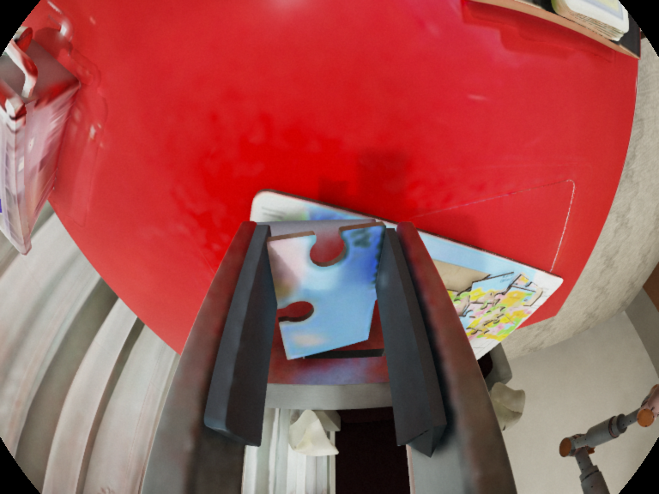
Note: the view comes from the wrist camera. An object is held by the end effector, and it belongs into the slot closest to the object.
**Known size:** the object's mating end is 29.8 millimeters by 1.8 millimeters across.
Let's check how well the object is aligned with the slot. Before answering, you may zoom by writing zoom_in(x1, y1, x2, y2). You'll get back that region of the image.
zoom_in(180, 180, 420, 420)
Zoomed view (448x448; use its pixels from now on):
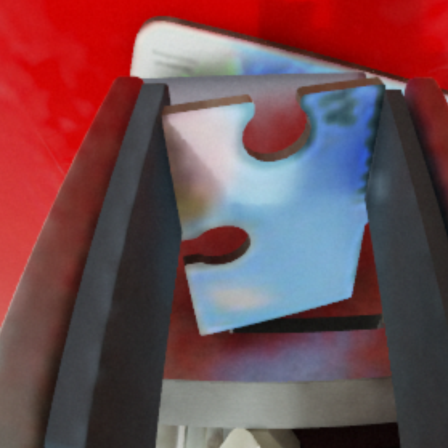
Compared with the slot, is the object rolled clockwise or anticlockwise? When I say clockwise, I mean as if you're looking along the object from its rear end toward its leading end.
Anticlockwise
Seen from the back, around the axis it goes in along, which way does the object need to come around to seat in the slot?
Clockwise
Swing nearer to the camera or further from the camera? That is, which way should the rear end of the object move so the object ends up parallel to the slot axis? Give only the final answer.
Nearer
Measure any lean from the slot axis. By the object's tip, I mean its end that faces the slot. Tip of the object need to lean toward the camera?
No
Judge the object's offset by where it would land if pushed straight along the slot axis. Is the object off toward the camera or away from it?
toward
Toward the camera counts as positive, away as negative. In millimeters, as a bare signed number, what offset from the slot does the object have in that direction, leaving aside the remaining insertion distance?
2
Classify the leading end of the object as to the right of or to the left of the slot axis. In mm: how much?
6 mm left
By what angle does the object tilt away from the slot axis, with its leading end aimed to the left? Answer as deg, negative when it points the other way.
+3
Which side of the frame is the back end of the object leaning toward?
Right
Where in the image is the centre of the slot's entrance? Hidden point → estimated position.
(306, 325)
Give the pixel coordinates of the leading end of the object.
(274, 316)
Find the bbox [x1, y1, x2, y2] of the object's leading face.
[198, 295, 347, 335]
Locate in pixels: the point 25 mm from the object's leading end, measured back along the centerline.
(277, 232)
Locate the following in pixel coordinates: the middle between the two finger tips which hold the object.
(274, 146)
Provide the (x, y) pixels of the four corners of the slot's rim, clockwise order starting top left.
(229, 318), (381, 314), (383, 328), (229, 333)
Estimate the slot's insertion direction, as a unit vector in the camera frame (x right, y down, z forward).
[0.03, 0.76, 0.64]
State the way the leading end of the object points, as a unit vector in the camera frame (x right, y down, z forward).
[-0.02, 0.80, 0.60]
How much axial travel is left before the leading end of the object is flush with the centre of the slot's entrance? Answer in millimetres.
7 mm
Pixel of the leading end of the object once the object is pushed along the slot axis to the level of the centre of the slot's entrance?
(276, 332)
